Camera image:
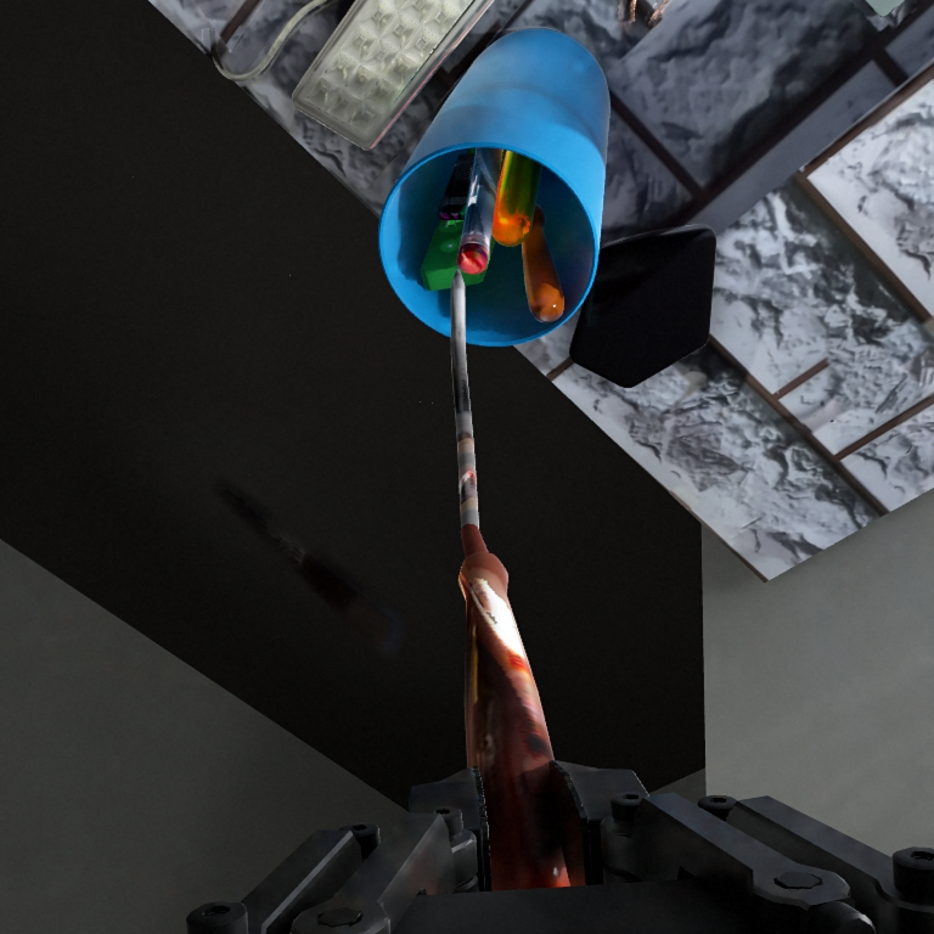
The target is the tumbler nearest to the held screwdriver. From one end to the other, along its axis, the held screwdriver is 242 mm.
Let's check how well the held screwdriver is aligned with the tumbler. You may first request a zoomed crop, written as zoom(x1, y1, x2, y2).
zoom(210, 50, 650, 490)
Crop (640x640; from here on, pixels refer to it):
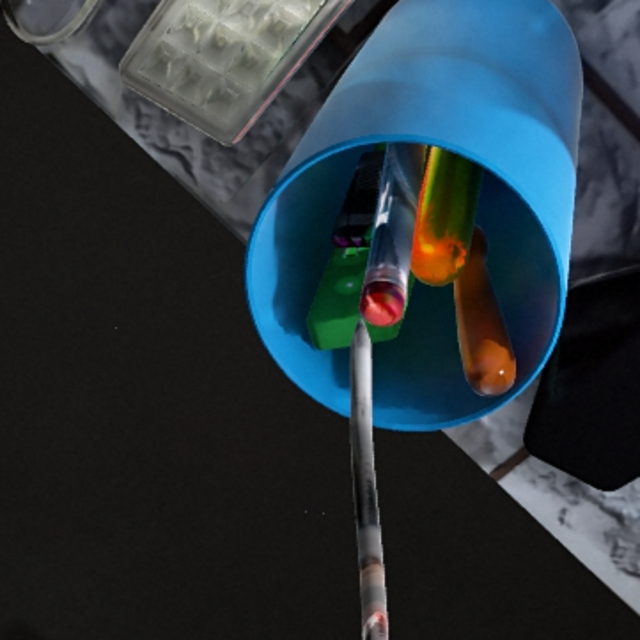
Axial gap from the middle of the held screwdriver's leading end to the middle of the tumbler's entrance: 14.0 mm
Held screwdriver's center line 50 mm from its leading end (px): [375, 434]
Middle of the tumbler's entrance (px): [401, 293]
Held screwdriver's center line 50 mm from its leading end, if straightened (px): [322, 423]
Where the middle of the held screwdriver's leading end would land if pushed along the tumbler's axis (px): [369, 297]
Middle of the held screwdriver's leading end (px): [360, 322]
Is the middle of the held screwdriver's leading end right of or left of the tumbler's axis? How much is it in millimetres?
Left, 7.5 mm
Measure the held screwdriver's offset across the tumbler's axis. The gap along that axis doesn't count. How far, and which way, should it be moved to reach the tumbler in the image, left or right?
7.5 mm right
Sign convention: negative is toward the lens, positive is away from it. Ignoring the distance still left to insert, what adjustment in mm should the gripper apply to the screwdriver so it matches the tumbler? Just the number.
-4.4
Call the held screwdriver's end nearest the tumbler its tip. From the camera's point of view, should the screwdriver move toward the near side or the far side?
Toward the near side.
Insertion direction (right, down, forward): [0.16, -0.61, 0.78]
